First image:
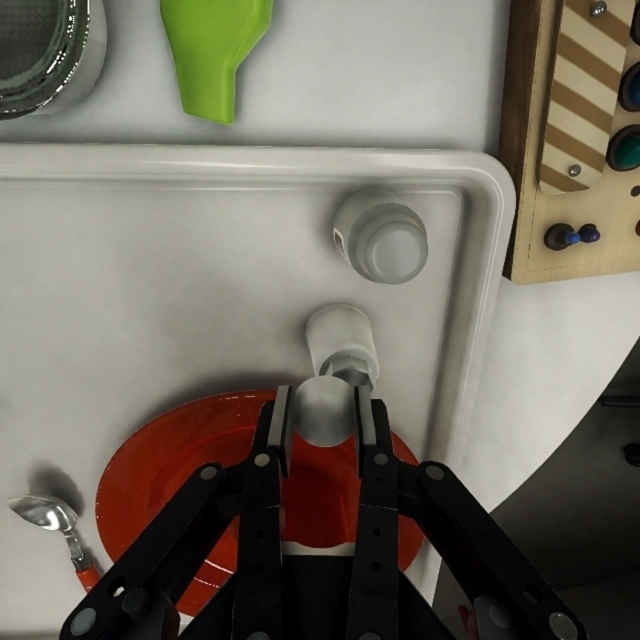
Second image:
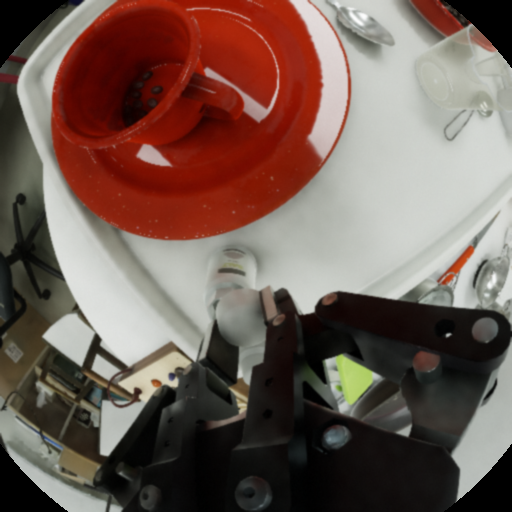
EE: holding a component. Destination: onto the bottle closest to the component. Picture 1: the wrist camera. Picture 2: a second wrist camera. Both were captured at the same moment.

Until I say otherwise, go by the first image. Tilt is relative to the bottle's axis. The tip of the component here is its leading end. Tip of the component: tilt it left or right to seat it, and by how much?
Left by 5°

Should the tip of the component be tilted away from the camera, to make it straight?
No

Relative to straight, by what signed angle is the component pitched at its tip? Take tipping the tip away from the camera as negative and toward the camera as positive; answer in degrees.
-4°

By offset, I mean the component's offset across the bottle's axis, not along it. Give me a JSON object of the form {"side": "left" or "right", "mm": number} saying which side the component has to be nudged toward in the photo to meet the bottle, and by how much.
{"side": "right", "mm": 14}
